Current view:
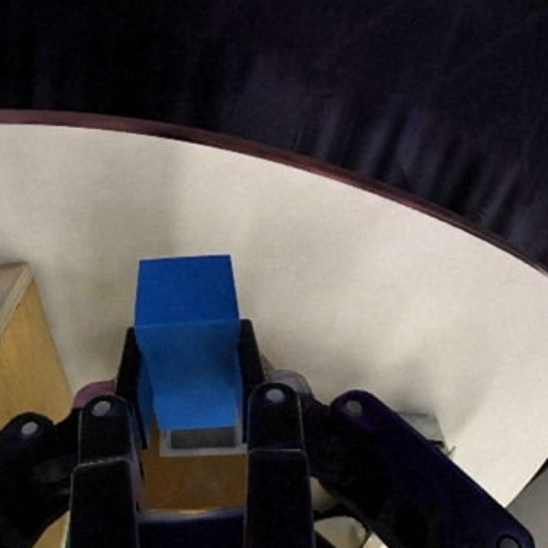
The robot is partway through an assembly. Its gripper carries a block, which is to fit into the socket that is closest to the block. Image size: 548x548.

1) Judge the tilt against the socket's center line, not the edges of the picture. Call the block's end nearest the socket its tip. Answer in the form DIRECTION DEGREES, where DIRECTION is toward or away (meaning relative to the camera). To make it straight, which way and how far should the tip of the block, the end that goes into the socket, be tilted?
away 4

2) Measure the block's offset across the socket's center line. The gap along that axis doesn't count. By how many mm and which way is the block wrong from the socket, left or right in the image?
2.3 mm left
